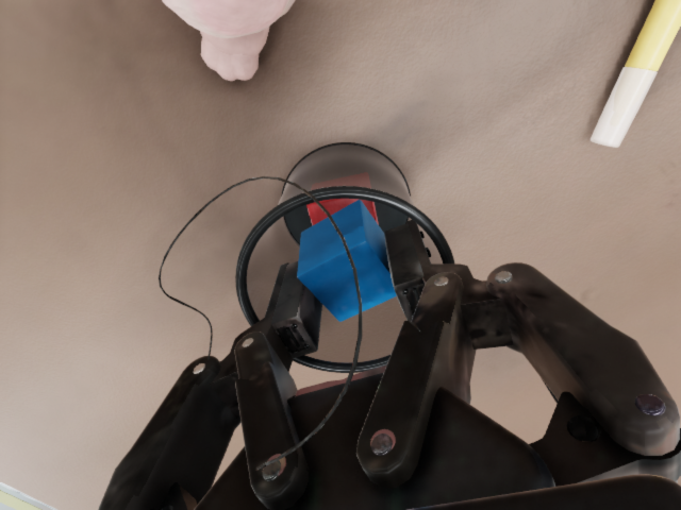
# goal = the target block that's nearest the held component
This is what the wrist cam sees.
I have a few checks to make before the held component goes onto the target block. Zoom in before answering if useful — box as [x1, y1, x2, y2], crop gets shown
[260, 150, 440, 330]
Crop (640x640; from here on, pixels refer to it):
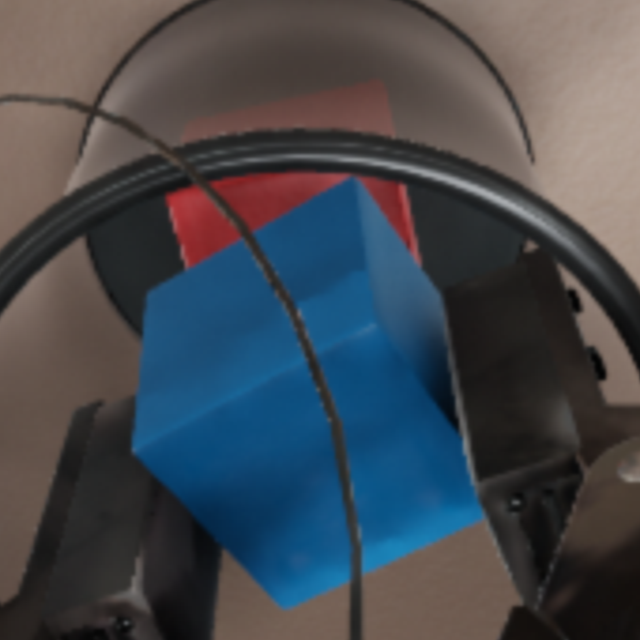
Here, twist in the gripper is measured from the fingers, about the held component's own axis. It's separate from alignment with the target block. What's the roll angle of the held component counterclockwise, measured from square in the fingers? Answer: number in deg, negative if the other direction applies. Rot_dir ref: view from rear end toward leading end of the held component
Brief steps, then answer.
Across its leading end, its midline runs from (212, 372) to (419, 261)
Square in the fingers, that would run from (202, 356) to (428, 278)
So it's rolled about 11° counterclockwise
Final answer: 11
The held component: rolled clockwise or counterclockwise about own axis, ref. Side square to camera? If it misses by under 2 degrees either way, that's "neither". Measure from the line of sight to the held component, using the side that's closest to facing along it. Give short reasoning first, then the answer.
Across its leading end, its midline runs from (212, 372) to (419, 261)
Square to the camera, that would run from (192, 328) to (434, 308)
So it's rolled about 28° counterclockwise
Final answer: Counterclockwise
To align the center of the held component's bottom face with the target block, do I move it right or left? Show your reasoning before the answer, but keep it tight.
Leading end at (313, 318), target block at (303, 276)
Gap along the axis ≈ 15.1 mm
Pushed straight on, it lands at (313, 273)
Its miss has a component of 10.3 px right
Scale that way ≈ 6.52 px/mm
Offset = 10.3 / 6.52 = 1.6 mm
Final answer: Left
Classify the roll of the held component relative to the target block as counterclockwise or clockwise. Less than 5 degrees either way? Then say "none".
Counterclockwise
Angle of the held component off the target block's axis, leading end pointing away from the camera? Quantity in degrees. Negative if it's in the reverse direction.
-8
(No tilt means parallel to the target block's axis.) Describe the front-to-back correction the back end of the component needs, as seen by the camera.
Leaning toward the camera
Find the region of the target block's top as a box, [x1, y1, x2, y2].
[162, 146, 435, 393]
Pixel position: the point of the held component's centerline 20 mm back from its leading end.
(320, 405)
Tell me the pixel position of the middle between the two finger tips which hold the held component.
(330, 381)
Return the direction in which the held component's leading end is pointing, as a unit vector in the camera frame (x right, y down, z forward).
[-0.03, -0.61, 0.79]
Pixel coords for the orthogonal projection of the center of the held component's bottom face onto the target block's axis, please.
(302, 320)
